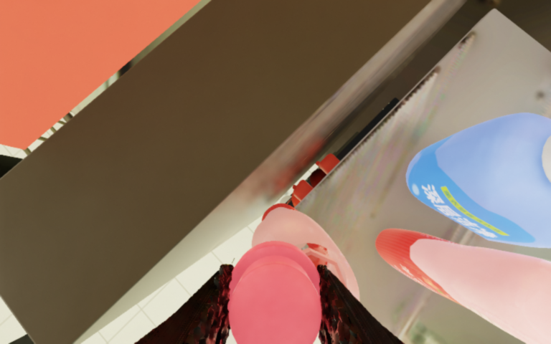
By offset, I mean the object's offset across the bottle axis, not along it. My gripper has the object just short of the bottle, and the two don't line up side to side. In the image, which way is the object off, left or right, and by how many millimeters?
Left, 14.5 mm
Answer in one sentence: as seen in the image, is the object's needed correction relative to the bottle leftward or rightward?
Its needed correction is rightward.
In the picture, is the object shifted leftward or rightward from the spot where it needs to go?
It's shifted leftward.
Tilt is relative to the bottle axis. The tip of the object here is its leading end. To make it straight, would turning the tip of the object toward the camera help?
Yes
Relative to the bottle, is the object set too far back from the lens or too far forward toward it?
Too far forward toward the lens, 4.3 mm.
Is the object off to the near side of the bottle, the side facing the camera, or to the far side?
near
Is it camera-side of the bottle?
Yes.
